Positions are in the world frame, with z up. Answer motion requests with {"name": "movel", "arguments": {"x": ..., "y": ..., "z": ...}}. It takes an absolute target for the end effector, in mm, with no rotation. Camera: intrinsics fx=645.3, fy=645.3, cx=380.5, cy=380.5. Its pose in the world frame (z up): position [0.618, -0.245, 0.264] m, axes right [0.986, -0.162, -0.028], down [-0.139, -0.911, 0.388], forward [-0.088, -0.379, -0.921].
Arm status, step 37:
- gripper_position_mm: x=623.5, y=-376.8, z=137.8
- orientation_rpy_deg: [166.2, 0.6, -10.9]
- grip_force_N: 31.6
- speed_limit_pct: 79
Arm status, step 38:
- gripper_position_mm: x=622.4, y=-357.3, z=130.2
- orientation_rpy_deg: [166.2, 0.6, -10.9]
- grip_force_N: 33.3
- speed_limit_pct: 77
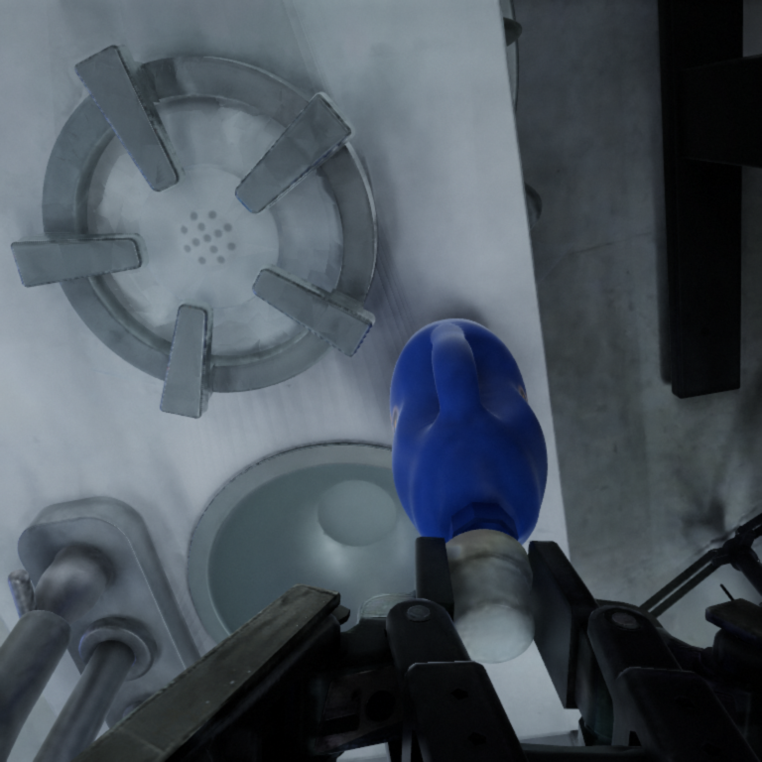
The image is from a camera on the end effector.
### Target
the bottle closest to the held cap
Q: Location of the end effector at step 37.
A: x=623.5, y=-376.8, z=137.8

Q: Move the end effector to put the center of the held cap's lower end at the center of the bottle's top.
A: {"name": "movel", "arguments": {"x": 624.4, "y": -361.0, "z": 117.2}}
